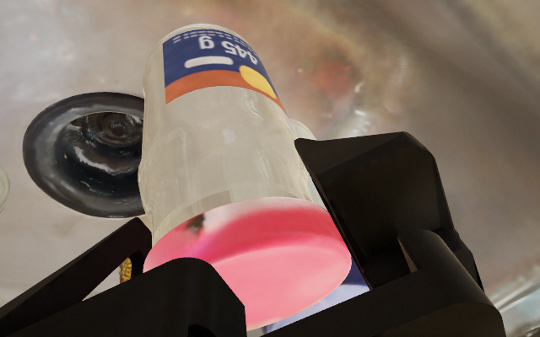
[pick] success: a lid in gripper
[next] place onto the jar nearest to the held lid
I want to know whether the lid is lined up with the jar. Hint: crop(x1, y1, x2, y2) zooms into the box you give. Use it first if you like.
crop(50, 27, 360, 337)
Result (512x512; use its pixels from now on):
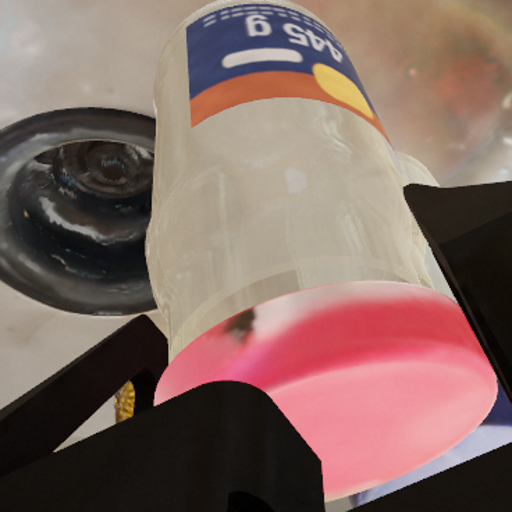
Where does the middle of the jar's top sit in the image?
(313, 356)
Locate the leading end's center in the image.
(319, 377)
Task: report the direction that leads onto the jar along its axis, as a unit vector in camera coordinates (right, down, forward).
[-0.23, -0.65, 0.72]
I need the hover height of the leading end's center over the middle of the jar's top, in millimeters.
6
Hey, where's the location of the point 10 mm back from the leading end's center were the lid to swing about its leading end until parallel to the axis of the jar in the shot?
(327, 415)
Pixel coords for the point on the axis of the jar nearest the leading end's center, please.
(318, 377)
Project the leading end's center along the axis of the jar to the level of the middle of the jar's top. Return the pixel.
(314, 355)
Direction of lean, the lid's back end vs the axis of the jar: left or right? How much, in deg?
1° right
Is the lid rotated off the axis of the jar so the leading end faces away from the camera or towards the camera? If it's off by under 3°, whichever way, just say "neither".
Towards
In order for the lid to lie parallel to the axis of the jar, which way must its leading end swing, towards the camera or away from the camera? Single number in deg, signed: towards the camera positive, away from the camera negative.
-5
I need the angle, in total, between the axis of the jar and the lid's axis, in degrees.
5
